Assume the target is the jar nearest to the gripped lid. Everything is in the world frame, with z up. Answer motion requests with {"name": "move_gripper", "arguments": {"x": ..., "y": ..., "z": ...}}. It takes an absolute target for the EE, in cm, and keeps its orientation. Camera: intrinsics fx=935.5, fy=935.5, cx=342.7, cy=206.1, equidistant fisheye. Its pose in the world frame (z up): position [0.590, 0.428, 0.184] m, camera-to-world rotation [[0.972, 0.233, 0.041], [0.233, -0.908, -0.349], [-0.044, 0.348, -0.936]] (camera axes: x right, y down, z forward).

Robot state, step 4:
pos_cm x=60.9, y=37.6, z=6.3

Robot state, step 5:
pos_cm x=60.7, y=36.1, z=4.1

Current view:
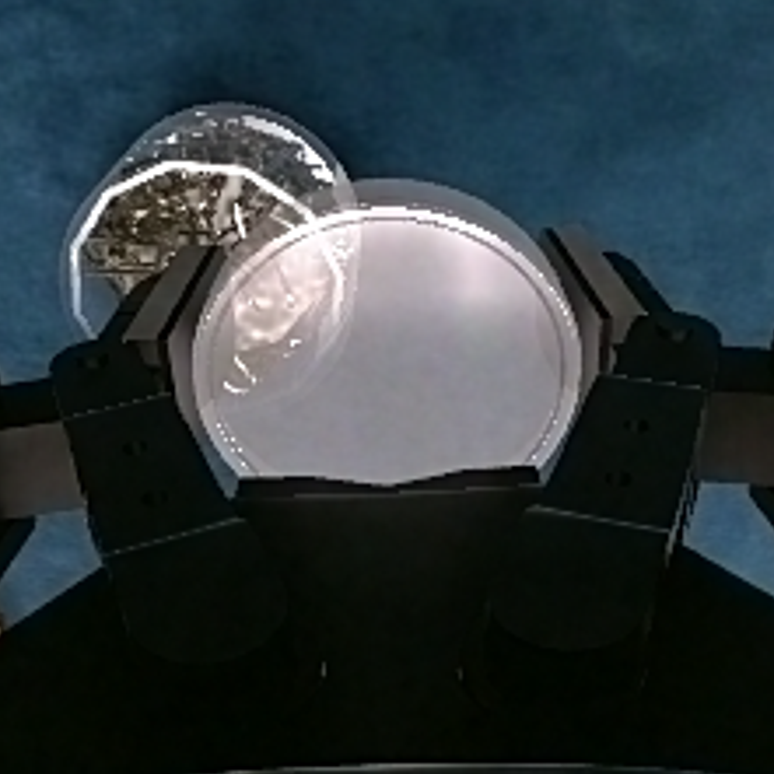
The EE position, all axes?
x=60.7, y=36.1, z=4.1

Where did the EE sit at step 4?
x=60.9, y=37.6, z=6.3

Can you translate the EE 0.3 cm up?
{"name": "move_gripper", "arguments": {"x": 60.7, "y": 36.1, "z": 4.4}}
